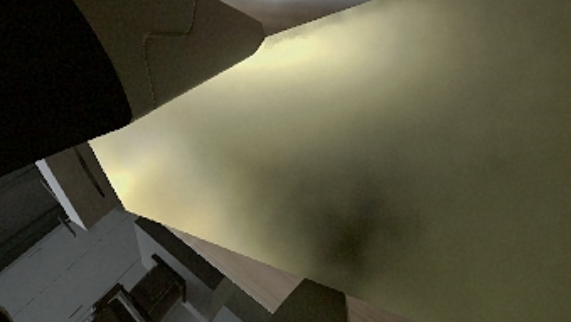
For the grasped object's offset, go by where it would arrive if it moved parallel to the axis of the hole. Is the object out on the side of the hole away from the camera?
No
